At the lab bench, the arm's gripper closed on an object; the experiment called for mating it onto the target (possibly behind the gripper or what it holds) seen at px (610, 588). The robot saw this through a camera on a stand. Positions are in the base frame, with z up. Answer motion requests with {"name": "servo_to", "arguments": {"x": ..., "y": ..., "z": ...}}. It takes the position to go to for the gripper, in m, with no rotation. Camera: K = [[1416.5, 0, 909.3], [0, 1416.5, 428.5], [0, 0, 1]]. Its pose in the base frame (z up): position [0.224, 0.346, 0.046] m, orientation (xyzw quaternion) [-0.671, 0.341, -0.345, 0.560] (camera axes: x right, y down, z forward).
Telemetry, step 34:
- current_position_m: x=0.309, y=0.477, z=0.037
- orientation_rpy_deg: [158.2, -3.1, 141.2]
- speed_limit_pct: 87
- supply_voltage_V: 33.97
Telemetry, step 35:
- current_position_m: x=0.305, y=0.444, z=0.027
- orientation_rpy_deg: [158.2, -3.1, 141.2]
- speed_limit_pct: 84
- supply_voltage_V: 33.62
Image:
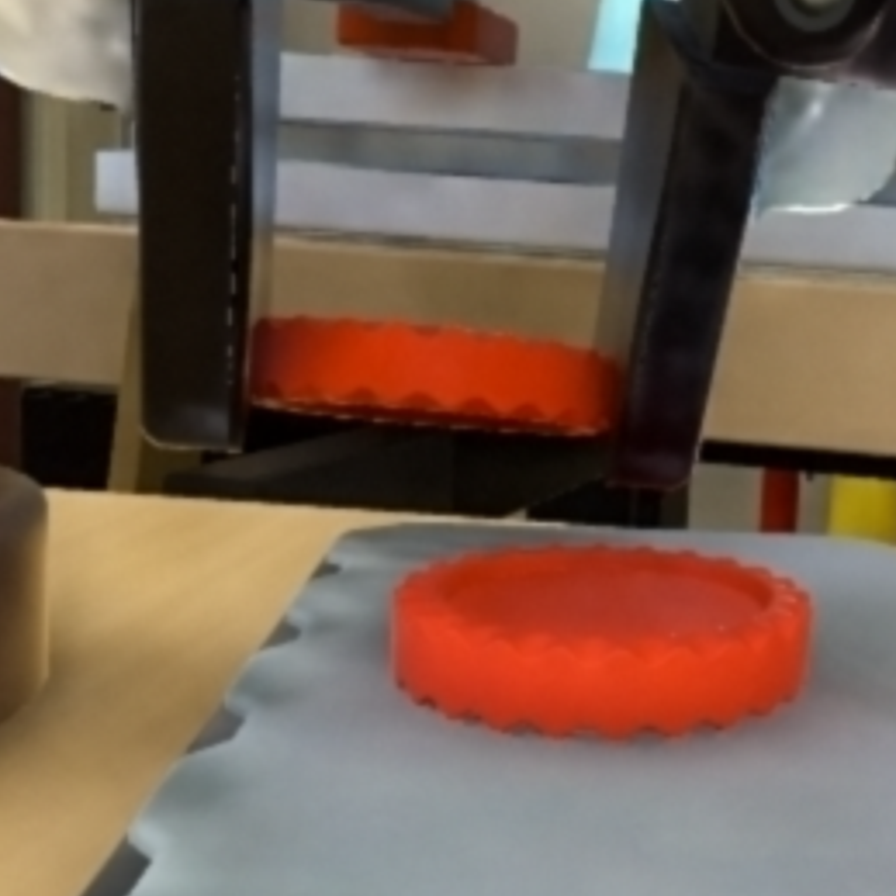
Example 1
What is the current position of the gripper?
x=0.305, y=0.444, z=0.027

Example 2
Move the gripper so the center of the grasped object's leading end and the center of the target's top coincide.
{"name": "servo_to", "arguments": {"x": 0.305, "y": 0.422, "z": 0.017}}

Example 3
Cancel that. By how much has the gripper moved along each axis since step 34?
x=-0.004, y=-0.033, z=-0.010

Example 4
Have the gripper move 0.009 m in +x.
{"name": "servo_to", "arguments": {"x": 0.314, "y": 0.444, "z": 0.027}}
